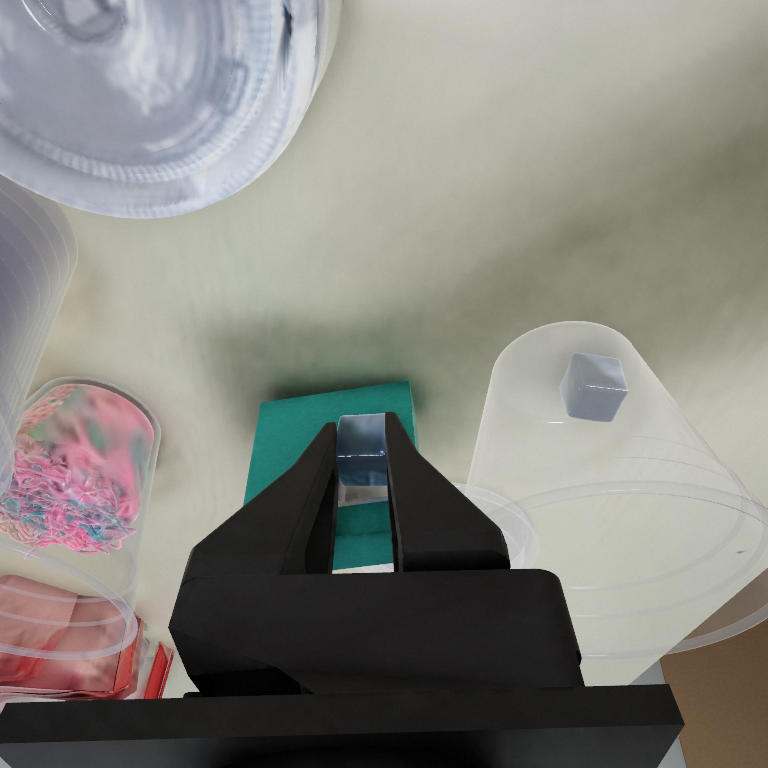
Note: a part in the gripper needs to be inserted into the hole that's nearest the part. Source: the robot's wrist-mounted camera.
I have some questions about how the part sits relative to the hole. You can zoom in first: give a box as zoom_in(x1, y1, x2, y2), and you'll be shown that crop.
zoom_in(330, 400, 450, 520)
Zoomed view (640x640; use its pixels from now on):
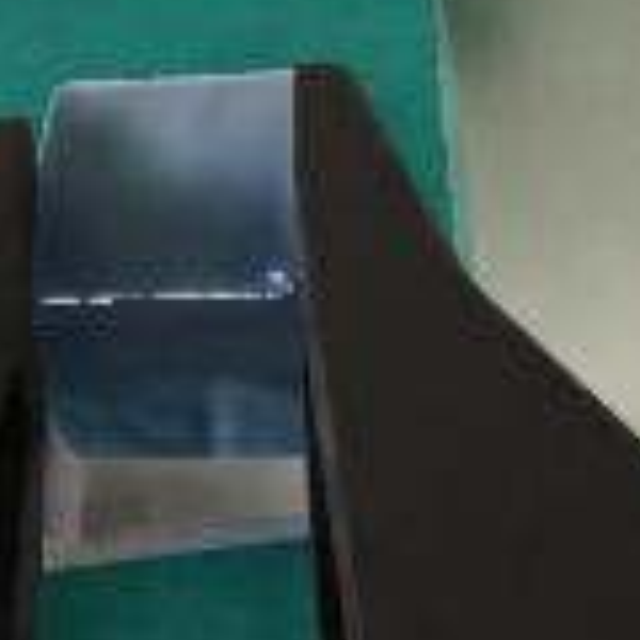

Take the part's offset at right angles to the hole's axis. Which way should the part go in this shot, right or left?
It should go left.

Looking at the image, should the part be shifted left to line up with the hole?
Yes

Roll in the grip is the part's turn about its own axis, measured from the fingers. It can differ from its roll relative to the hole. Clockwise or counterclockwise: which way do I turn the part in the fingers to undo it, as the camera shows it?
counterclockwise

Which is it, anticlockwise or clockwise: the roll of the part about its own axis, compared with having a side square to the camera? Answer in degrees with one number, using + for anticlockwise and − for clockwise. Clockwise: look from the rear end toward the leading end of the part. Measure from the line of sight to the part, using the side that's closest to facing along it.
-20.8

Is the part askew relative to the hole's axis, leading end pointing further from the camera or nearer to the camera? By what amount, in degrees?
5.0° further

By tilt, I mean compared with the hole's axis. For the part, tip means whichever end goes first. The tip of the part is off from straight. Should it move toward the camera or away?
toward

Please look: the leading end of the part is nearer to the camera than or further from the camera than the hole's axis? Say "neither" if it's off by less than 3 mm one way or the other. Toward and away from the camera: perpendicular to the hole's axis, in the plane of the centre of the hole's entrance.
neither

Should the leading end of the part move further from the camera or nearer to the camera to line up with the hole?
further

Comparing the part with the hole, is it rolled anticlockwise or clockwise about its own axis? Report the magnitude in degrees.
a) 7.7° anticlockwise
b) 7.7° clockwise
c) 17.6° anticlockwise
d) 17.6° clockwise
b

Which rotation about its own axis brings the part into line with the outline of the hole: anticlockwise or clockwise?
anticlockwise

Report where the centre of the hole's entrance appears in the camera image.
(199, 393)

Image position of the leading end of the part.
(220, 348)

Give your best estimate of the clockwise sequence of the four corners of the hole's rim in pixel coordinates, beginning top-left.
(44, 293), (353, 250), (369, 502), (36, 546)

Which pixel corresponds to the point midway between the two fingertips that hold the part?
(169, 172)

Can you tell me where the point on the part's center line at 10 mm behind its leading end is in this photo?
(190, 257)

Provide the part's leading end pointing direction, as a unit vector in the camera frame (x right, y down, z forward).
[0.16, 0.65, 0.74]

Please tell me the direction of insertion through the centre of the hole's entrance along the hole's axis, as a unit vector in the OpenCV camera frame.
[0.17, 0.72, 0.68]

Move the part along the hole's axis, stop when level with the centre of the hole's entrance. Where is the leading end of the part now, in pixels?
(237, 407)
